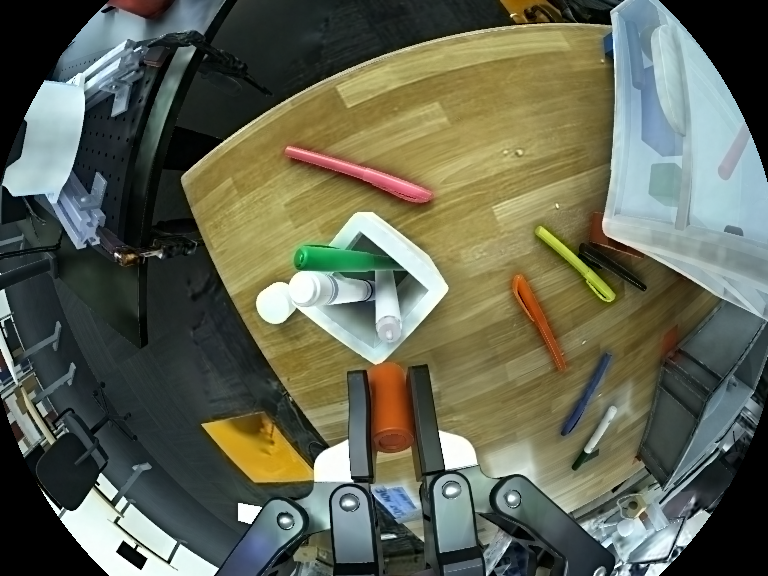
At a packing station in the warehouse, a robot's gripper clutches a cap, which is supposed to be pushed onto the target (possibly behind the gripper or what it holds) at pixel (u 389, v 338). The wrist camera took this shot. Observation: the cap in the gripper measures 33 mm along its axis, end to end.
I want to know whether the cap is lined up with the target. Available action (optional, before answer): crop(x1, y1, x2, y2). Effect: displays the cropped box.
crop(320, 320, 460, 460)
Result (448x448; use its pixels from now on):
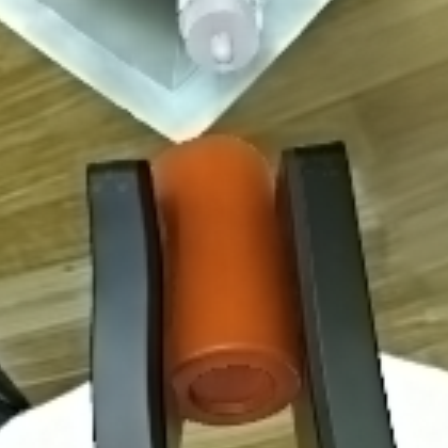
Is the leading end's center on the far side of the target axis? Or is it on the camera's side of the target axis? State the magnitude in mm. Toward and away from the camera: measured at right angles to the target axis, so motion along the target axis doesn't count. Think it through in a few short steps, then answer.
Leading end at (209, 181), target at (223, 58)
Gap along the axis ≈ 31.1 mm
Pushed straight on, it lands at (216, 70)
Its miss has a component of 12.5 px away from the camera
Scale that way ≈ 5.57 px/mm
Offset = 12.5 / 5.57 = 2.2 mm
Final answer: 2.2 mm to the far side
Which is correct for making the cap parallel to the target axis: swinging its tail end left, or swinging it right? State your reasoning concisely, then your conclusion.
Leading end at (209, 181)
30 mm back along its center line: (230, 369)
If it were straight, that would be at (199, 347)
The difference has a component of 32.2 px right
At about 9.95 px/mm, that's 32.2 / 9.95 = 3.2 mm
Its tail end leans asin(3.2 / 30) = 6° that way, so its leading end points left
Final answer: Left
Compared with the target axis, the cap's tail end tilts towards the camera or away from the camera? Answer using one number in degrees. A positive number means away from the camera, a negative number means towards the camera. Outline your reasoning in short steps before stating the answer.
If it were straight, the cap would be seen about 35° from end-on
It's seen about 42° from end-on
Its tail end leans 42 - 35 = 7° away from the camera, so its leading end points towards the camera
Final answer: 7
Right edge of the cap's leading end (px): (271, 180)
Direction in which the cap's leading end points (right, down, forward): [-0.06, -0.39, 0.92]
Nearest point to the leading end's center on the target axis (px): (218, 167)
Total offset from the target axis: 2.4 mm
